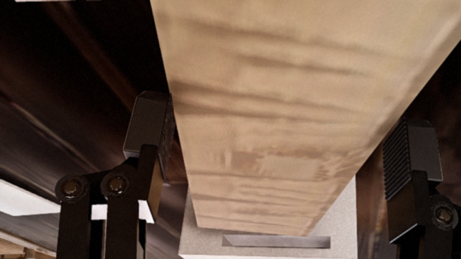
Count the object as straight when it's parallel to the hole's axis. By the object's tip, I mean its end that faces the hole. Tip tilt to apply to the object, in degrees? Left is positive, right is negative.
-15°

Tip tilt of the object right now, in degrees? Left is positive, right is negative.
+15°

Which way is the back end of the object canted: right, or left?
It's canted right.

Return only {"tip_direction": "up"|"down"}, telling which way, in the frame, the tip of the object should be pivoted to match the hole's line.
{"tip_direction": "down"}

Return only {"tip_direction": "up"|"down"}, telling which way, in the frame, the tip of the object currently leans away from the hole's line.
{"tip_direction": "up"}

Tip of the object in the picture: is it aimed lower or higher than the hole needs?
higher

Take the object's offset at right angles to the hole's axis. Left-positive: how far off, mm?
9.5 mm

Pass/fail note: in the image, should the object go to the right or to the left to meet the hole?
To the right

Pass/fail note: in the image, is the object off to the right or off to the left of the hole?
Off to the left
